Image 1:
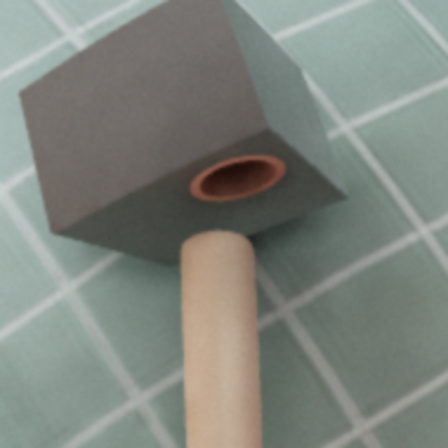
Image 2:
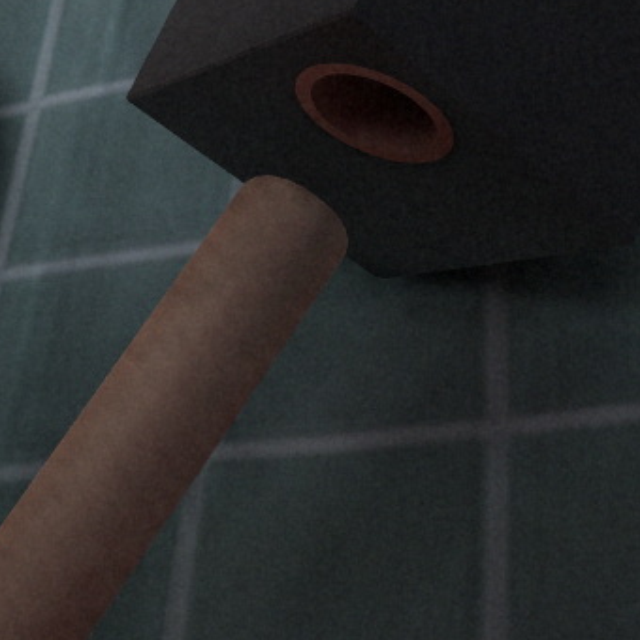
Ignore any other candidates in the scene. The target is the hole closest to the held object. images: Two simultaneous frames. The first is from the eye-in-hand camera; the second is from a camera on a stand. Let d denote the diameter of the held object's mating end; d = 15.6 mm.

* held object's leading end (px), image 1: [216, 239]
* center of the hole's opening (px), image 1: [238, 179]
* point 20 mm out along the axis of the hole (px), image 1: [263, 261]
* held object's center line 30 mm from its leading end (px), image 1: [221, 372]
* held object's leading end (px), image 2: [306, 202]
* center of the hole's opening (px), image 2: [373, 115]
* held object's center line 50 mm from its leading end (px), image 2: [72, 542]
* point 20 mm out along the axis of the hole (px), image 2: [313, 253]
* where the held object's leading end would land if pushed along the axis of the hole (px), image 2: [337, 132]
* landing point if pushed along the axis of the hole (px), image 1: [204, 196]
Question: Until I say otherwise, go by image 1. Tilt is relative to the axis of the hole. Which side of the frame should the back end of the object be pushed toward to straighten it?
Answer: Right
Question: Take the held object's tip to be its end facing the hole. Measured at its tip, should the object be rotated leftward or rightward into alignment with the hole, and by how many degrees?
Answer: Leftward, 12°
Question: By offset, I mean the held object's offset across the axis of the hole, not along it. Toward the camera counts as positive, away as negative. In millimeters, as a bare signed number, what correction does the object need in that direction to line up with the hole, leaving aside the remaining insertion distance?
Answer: 4
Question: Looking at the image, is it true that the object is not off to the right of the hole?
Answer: Yes
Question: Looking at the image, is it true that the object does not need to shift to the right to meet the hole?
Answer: No
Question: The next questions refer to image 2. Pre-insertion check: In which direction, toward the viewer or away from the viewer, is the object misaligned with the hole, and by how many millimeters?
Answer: Away from the viewer, 9 mm
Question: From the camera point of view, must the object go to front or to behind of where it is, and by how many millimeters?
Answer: To front, 9 mm
